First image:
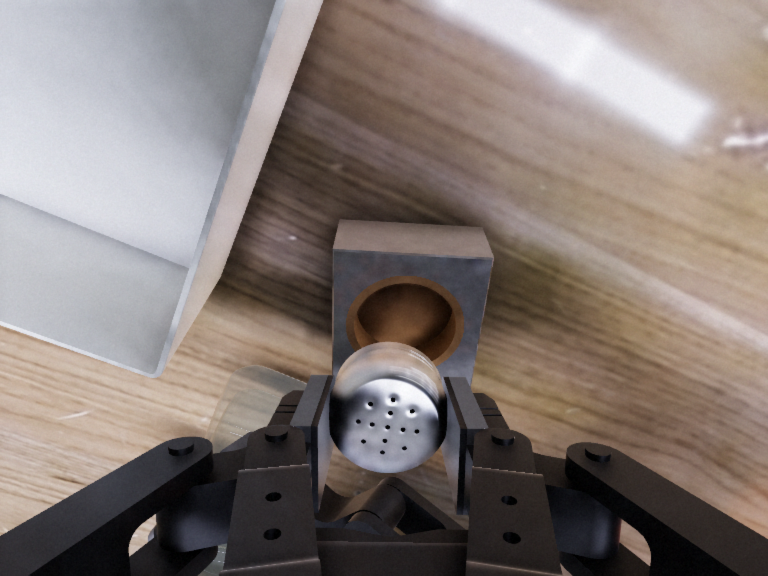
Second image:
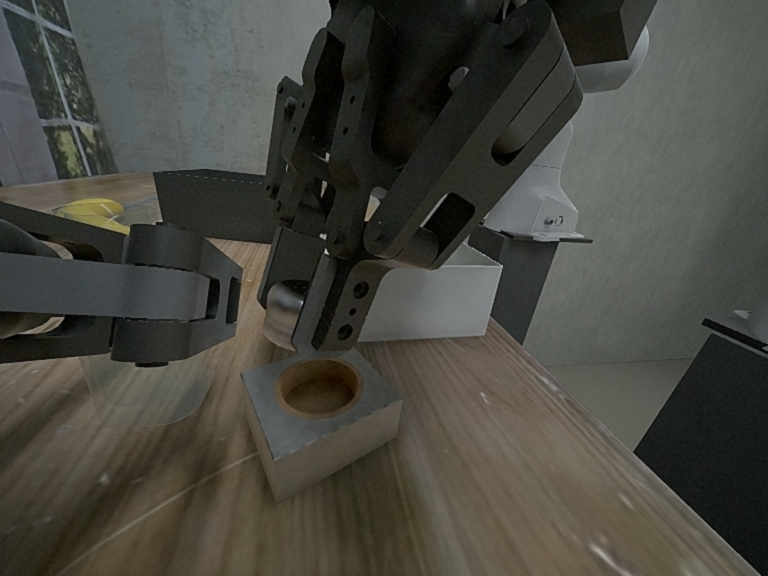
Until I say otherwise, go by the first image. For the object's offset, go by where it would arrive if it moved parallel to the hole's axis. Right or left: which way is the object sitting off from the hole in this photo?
left
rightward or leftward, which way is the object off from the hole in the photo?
leftward
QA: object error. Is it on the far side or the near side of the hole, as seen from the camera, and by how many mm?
Far side, 5.8 mm
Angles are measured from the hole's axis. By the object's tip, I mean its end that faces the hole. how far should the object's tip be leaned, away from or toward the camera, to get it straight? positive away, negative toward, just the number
-15°
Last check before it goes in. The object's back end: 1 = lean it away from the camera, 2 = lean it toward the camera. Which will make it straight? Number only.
1
